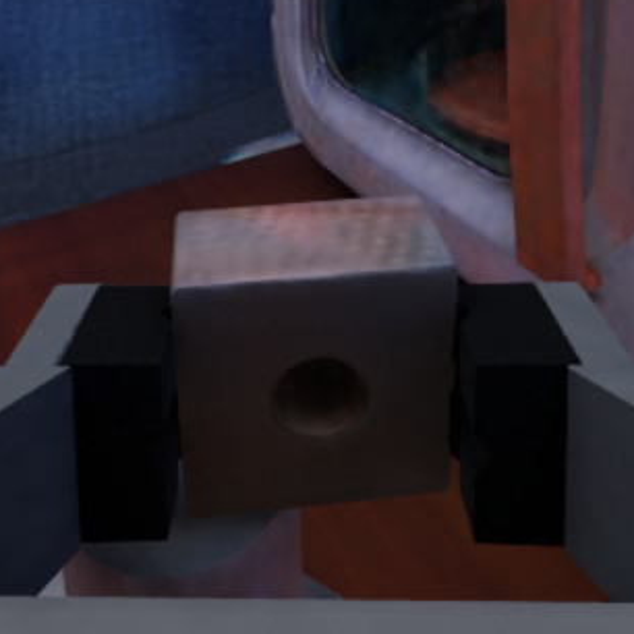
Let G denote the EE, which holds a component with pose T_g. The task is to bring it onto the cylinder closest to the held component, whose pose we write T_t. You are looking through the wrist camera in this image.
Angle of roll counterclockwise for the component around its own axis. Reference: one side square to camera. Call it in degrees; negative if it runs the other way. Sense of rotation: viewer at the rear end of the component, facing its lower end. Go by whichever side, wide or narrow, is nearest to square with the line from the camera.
7
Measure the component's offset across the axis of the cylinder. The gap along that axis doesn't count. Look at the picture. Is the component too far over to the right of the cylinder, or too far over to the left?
right
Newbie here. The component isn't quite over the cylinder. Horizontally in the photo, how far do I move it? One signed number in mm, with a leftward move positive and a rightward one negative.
+16.0 mm
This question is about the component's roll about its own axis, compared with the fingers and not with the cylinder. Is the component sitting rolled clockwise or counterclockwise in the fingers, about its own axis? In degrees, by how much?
Counterclockwise, 7°
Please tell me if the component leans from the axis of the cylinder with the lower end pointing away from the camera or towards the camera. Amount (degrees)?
0°
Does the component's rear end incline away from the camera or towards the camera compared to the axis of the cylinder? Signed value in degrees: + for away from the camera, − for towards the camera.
0
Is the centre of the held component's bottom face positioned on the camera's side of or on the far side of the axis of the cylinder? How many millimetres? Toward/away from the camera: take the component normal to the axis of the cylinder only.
Camera's side, 2.2 mm
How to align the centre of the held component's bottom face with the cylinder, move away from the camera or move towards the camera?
Away
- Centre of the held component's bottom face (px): [311, 452]
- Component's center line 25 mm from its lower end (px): [308, 267]
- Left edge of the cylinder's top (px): [53, 467]
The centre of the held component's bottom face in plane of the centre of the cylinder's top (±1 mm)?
Yes
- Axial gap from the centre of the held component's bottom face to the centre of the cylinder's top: 0.7 mm
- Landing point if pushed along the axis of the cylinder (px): [312, 457]
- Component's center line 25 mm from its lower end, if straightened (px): [307, 268]
